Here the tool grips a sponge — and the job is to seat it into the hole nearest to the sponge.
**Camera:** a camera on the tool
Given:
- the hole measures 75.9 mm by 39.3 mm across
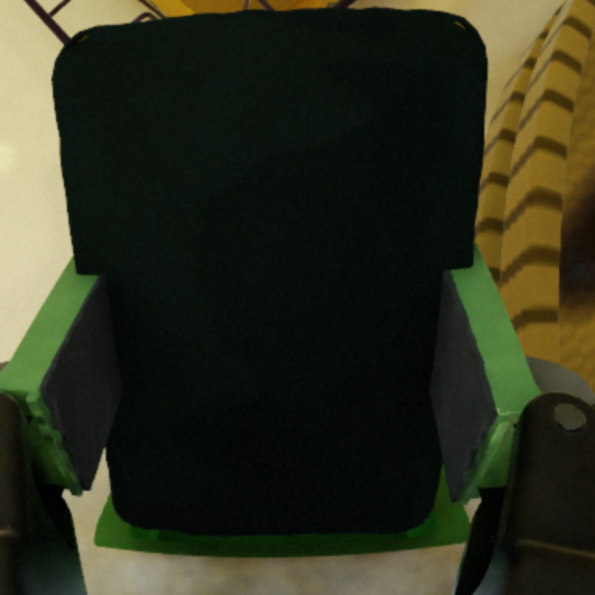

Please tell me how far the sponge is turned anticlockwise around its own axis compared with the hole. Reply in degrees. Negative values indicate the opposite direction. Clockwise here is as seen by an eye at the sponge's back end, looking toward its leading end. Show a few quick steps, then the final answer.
Across its leading end, its midline runs from (146, 485) to (403, 486)
Matched to the hole, that would run from (145, 486) to (402, 484)
So it's rolled about 1° clockwise
Answer: -1

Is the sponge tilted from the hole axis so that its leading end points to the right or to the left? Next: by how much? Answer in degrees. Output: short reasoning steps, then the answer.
Leading end at (274, 490)
50 mm back along its center line: (272, 309)
If it were straight, that would be at (271, 305)
The difference has a component of 1.0 px to the right
At about 4.79 px/mm, that's 1.0 / 4.79 = 0.2 mm
Its back end leans asin(0.2 / 50) = 0° that way
Answer: 0°

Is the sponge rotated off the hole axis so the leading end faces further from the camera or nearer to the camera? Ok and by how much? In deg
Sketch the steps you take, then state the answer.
If it were straight, the sponge would be seen about 50° from end-on
It's seen about 47° from end-on
Its back end leans 50 - 47 = 3° nearer to the camera, so its leading end points further from the camera
Answer: further, 3°

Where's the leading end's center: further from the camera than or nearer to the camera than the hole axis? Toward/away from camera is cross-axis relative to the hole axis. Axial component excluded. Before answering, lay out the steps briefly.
Leading end at (274, 490), hole at (283, 491)
Gap along the axis ≈ 2.9 mm
Pushed straight in, it lands at (274, 498)
Its miss has a component of 7.2 px nearer to the camera
Scale that way ≈ 2.46 px/mm
Offset = 7.2 / 2.46 = 2.9 mm
Answer: nearer

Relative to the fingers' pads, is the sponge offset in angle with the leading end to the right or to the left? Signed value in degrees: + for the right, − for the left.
0
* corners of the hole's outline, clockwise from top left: (155, 447), (408, 442), (444, 533), (123, 538)
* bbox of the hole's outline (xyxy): [123, 442, 444, 538]
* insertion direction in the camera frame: [0.04, 0.96, 0.26]
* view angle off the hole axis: 49°
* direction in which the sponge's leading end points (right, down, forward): [0.03, 0.95, 0.30]
